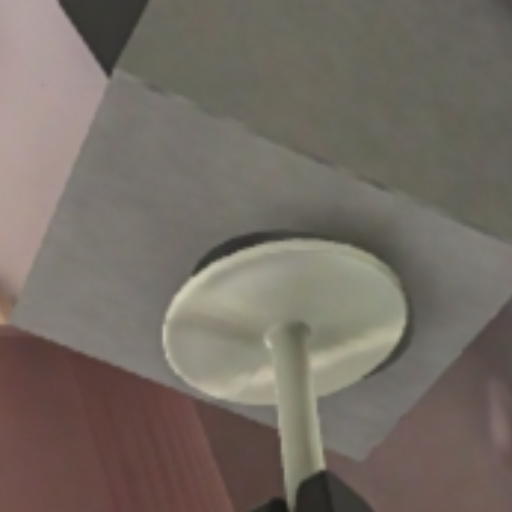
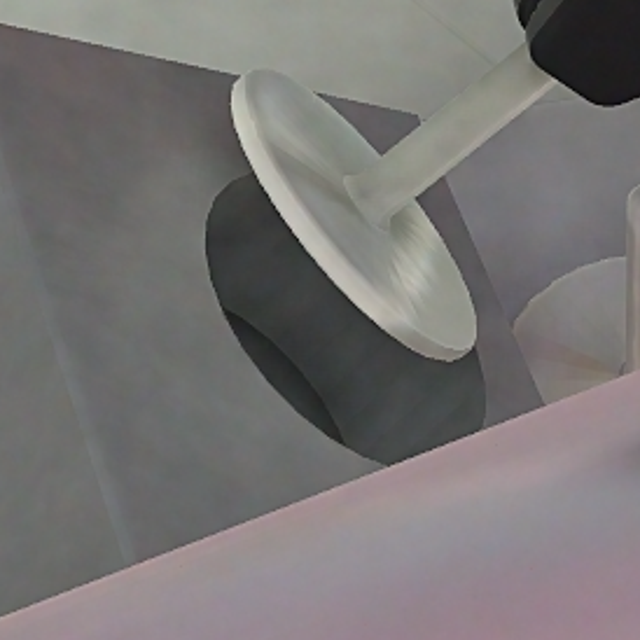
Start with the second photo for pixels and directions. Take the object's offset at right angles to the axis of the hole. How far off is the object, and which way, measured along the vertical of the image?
7 mm toward the top
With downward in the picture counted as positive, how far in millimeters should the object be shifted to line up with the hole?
+7 mm
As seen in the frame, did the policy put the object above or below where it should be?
Above
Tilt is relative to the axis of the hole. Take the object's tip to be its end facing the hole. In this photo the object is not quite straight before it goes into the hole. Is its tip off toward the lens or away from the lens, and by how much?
Toward the lens, 16°
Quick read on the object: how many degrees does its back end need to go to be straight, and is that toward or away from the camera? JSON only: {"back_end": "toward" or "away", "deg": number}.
{"back_end": "toward", "deg": 16}
